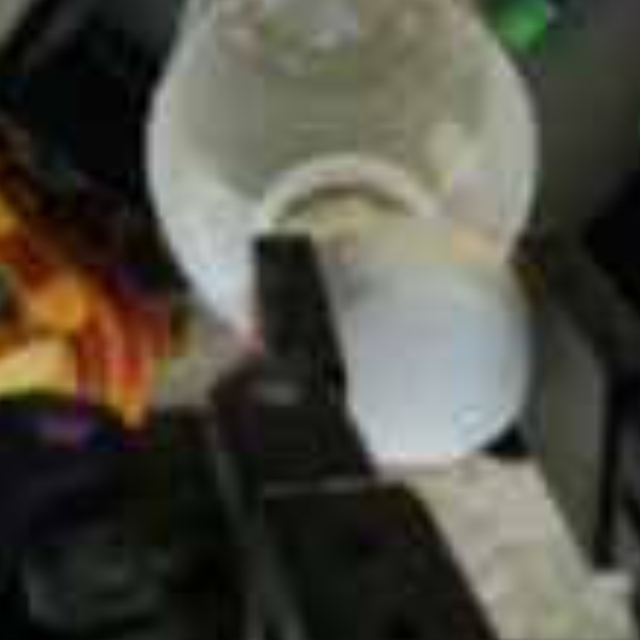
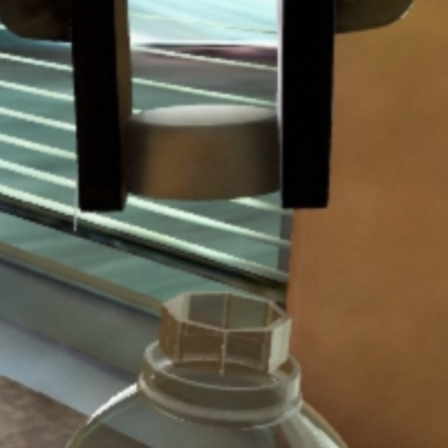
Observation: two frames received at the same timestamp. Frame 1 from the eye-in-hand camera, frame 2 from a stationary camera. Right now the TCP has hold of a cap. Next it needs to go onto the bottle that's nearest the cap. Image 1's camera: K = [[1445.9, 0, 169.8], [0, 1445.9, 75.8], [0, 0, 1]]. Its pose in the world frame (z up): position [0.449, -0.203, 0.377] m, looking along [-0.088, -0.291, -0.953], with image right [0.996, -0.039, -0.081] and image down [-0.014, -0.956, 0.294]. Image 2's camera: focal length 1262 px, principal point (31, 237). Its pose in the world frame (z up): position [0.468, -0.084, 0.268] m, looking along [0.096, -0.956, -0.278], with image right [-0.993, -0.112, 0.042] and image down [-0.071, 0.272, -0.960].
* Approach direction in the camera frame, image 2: [-0.04, 0.96, 0.28]
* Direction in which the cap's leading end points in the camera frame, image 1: [-0.01, -0.33, 0.95]
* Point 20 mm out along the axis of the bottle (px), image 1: (356, 363)
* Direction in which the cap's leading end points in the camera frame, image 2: [0.05, 0.97, 0.23]
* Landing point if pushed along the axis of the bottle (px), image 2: (193, 322)
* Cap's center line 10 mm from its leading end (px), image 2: (203, 120)
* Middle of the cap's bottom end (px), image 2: (204, 183)
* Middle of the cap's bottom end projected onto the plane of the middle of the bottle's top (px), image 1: (393, 240)
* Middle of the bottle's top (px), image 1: (350, 291)
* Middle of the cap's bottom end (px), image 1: (406, 320)
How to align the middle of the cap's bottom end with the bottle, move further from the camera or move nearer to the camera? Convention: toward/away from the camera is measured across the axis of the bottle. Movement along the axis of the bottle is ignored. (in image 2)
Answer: Further
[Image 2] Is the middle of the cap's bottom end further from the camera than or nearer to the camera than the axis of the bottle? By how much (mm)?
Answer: Nearer, 7.7 mm
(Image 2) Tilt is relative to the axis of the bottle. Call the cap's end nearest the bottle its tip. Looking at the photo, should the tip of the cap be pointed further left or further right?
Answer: It should be pointed further left.
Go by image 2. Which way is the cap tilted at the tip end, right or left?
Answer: Right
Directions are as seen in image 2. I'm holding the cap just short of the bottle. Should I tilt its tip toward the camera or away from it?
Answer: Away from the camera.
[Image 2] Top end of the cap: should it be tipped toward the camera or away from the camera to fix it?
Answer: toward
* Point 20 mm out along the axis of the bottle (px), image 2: (236, 195)
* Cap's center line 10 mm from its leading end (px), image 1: (421, 364)
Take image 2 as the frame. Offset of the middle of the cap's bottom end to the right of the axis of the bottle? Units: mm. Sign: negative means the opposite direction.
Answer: -5.3
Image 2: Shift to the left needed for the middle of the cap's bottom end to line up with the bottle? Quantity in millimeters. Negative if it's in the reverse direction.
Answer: -5.3
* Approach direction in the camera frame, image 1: [0.08, -0.29, 0.95]
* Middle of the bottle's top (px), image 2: (226, 310)
